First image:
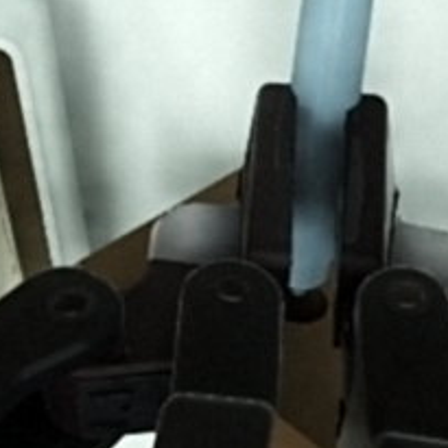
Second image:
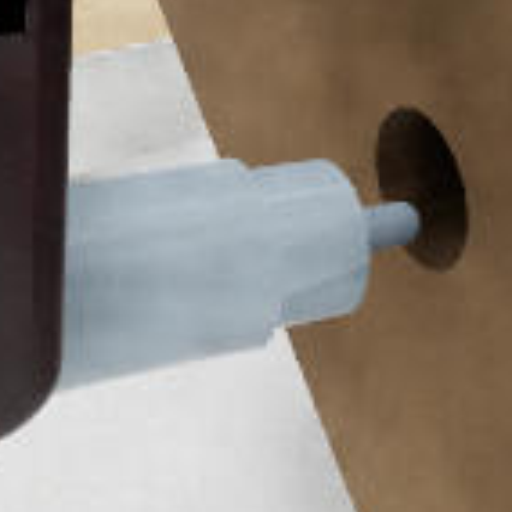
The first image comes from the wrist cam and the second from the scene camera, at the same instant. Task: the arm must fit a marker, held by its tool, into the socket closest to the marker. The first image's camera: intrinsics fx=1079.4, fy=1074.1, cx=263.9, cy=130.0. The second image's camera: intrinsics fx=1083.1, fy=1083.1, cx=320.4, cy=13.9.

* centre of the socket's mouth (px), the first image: (299, 302)
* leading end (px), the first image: (298, 292)
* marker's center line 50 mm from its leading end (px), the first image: (327, 79)
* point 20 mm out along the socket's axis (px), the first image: (311, 217)
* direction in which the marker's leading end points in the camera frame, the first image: [-0.07, 0.76, 0.65]
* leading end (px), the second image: (416, 220)
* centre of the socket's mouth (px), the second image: (418, 188)
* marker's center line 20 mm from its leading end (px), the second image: (124, 274)
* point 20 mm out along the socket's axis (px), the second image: (124, 268)
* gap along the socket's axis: 0.3 mm
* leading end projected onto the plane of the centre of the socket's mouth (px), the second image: (420, 219)
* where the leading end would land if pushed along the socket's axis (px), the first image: (298, 294)
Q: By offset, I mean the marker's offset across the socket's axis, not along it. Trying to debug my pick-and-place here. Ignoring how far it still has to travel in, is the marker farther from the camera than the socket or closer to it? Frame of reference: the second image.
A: Farther
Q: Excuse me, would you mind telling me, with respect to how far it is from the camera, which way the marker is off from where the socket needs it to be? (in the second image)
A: Too far from the camera
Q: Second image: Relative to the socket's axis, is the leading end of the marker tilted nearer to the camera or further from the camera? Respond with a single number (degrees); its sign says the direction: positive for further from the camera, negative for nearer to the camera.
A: 3.9
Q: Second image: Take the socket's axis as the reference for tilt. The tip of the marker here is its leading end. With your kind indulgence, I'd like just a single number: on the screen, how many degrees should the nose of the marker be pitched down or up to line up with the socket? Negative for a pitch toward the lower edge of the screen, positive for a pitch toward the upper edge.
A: +4.6°
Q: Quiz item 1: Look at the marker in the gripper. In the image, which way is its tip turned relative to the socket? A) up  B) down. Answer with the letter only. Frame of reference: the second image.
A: B
